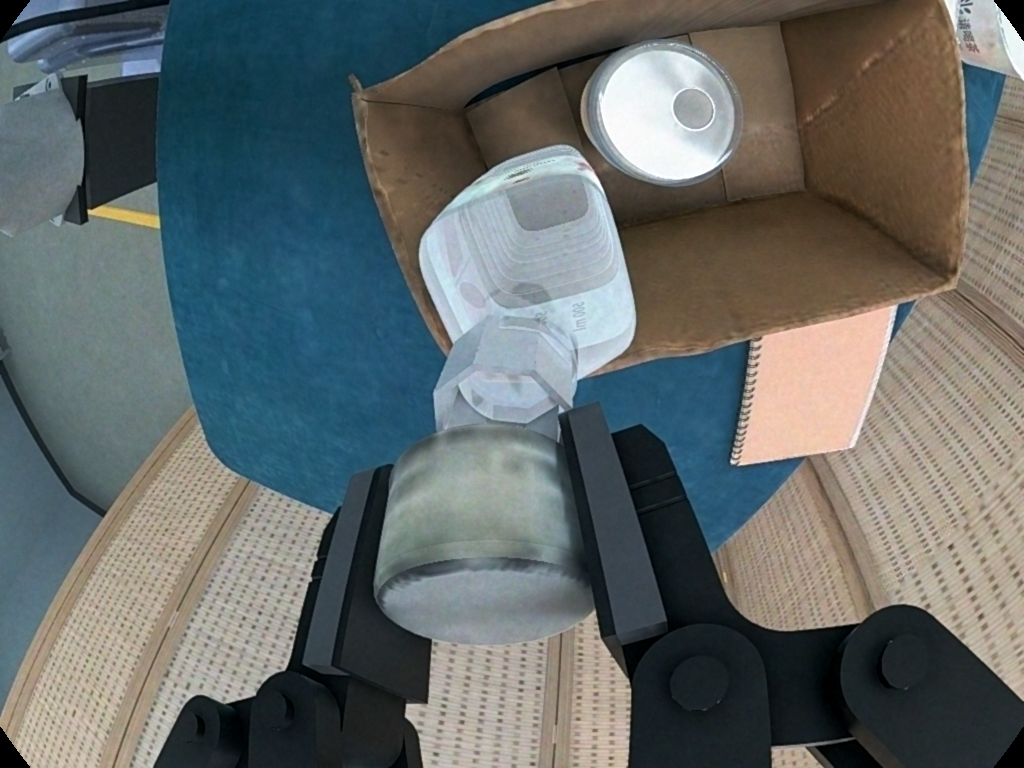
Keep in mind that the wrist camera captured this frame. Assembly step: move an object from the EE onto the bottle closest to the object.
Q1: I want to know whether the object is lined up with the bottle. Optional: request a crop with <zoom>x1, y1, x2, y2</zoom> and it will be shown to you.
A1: <zoom>300, 220, 730, 650</zoom>
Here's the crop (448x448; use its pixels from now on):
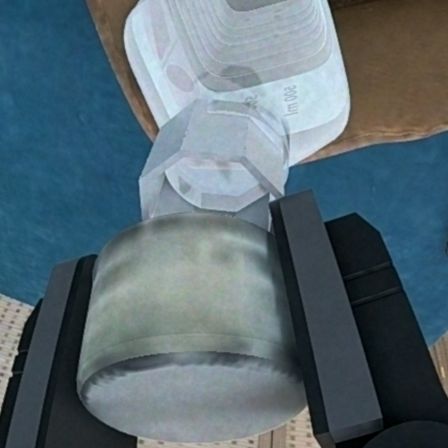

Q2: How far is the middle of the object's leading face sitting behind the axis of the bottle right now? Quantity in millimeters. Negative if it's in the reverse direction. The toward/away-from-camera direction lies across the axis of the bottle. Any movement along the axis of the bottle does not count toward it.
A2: 4.4

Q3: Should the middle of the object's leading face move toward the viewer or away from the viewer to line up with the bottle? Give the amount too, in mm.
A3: Toward, 4.4 mm

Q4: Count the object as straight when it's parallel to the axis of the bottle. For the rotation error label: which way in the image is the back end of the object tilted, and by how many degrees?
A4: Right, 8.3°

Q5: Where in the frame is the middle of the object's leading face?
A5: [194, 286]

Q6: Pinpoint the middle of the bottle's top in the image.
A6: [209, 210]

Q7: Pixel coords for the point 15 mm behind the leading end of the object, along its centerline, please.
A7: [196, 370]

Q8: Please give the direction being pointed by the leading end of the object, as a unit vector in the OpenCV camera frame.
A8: [-0.05, -0.59, 0.80]

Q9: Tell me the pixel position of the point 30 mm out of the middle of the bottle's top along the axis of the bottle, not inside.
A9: [182, 364]

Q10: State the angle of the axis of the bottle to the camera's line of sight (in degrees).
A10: 42.1°

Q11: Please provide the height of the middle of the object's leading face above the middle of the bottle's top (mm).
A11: 13.5 mm

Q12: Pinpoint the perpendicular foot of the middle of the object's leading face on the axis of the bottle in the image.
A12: [198, 269]

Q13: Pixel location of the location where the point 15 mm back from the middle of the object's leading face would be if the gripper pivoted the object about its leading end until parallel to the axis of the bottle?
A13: [180, 369]

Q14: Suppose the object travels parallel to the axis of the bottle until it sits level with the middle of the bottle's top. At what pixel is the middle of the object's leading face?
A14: [205, 228]

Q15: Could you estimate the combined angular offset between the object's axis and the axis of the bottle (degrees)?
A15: 8.4°

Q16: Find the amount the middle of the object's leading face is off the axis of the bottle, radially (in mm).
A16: 4.4 mm
